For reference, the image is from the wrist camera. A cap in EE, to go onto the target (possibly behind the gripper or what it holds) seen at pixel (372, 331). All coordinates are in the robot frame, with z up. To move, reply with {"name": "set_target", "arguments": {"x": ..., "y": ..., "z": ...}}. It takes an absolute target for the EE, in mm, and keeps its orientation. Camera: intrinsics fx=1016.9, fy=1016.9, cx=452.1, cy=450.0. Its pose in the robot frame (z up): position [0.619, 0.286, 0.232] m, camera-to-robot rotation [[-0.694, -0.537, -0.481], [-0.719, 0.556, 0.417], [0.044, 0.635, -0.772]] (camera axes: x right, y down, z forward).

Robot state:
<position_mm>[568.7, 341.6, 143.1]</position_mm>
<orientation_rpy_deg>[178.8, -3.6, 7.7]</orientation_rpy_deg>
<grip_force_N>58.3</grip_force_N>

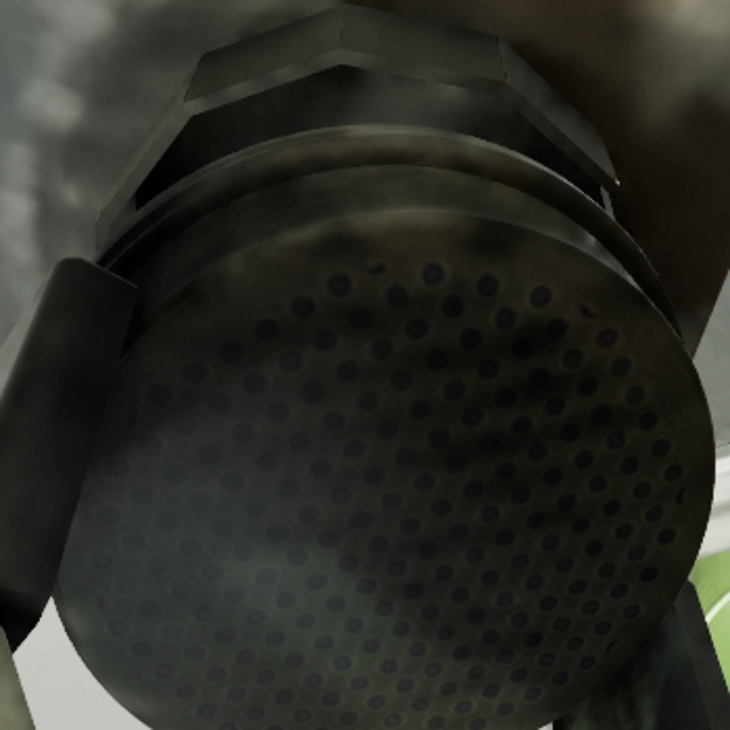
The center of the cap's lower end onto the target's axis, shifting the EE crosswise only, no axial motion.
{"name": "set_target", "arguments": {"x": 576.2, "y": 333.7, "z": 143.1}}

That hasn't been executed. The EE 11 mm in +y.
{"name": "set_target", "arguments": {"x": 568.7, "y": 352.6, "z": 143.1}}
